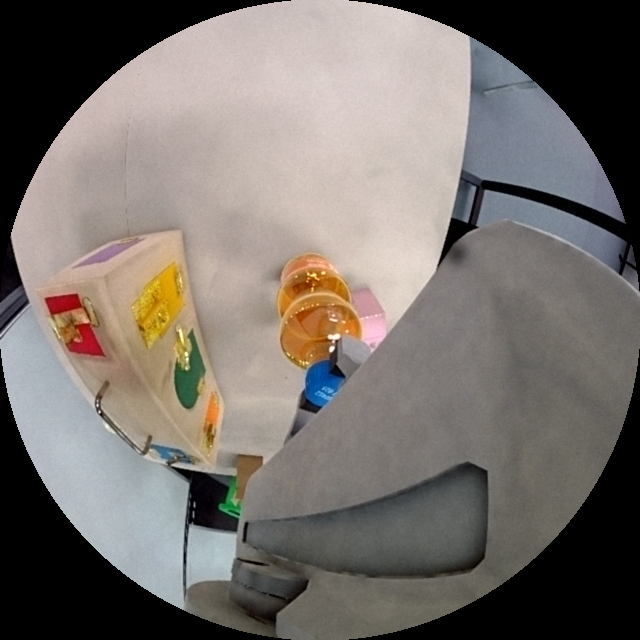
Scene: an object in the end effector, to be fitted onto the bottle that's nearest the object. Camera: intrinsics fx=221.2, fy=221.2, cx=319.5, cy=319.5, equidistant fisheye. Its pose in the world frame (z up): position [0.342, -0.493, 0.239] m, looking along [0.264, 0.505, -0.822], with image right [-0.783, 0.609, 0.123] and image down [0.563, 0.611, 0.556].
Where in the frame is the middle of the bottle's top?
[328, 369]
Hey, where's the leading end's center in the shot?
[329, 375]
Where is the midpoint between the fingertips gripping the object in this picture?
[331, 369]
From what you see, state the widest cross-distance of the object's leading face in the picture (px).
48 px
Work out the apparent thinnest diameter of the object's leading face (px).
31 px
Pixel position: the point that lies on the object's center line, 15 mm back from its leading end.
[330, 396]
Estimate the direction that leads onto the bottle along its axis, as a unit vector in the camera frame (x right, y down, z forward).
[-0.12, -0.56, 0.82]
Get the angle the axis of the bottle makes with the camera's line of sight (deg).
48°
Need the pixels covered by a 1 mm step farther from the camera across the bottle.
1.1
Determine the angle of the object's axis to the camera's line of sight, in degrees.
49°
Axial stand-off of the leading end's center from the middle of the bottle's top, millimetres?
4.4 mm
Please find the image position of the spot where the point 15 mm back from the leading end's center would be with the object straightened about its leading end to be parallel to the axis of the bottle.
[333, 395]
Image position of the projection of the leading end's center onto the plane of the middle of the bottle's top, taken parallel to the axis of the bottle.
[328, 370]
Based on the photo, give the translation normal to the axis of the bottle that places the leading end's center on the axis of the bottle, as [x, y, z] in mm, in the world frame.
[0.1, -0.4, 0.0]
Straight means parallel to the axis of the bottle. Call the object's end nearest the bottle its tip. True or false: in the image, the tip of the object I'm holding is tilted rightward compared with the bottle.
True
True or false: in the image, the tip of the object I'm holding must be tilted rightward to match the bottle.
False
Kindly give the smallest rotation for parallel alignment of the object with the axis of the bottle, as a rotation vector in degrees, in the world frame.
[-3, -5, 0]
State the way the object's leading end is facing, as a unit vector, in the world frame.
[-0.09, 0.06, -0.99]
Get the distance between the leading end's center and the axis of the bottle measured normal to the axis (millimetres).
0.4 mm
